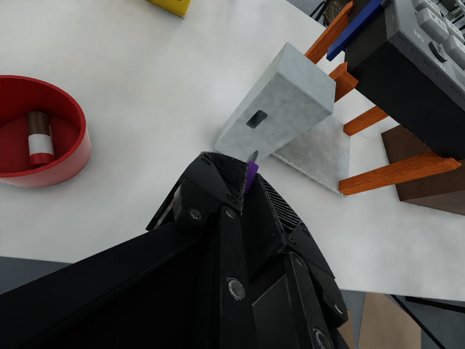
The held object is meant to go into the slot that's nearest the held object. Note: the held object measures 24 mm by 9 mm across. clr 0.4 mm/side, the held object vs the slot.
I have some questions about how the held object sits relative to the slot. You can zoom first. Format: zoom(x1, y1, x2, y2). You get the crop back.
zoom(200, 90, 300, 190)
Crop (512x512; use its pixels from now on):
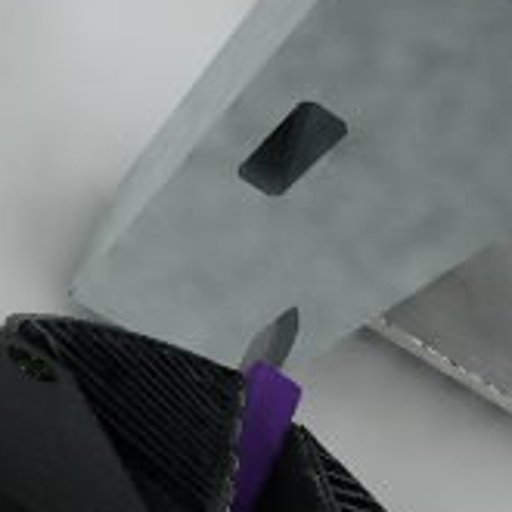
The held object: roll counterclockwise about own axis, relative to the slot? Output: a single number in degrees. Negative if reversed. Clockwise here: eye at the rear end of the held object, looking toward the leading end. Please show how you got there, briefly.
Across its leading end, its midline runs from (278, 312) to (288, 319)
Matched to the slot, that would run from (278, 312) to (288, 319)
So it's rolled about 0°
Final answer: 0
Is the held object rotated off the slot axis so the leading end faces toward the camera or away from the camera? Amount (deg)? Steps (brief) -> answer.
Leading end at (283, 316)
10 mm back along its center line: (262, 360)
If it were straight, that would be at (268, 364)
The difference has a component of 2.1 px toward the camera
At about 3.36 px/mm, that's 2.1 / 3.36 = 0.6 mm
Its rear end leans asin(0.6 / 10) = 3° that way, so its leading end points away from the camera
Final answer: 3 degrees away
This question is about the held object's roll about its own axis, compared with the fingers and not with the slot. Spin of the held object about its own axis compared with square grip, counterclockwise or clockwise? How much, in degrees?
3 degrees clockwise
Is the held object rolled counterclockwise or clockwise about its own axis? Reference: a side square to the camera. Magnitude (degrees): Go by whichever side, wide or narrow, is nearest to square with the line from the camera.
18 degrees clockwise
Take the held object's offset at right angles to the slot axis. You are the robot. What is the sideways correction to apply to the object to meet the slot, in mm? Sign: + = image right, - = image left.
-7.9 mm
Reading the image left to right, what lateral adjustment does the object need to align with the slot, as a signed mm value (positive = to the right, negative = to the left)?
-7.9 mm
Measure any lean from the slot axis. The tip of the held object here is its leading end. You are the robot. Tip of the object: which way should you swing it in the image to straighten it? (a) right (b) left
b
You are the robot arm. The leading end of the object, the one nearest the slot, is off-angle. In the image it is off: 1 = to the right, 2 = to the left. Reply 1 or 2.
1
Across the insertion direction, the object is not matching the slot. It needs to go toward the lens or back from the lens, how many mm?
Toward the lens, 2.3 mm.
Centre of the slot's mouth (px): (290, 151)
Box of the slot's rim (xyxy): [233, 95, 353, 200]
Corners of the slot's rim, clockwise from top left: (306, 95), (353, 127), (275, 200), (233, 173)
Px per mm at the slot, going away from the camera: 4.1
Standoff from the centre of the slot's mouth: 32.8 mm
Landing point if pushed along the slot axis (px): (329, 173)
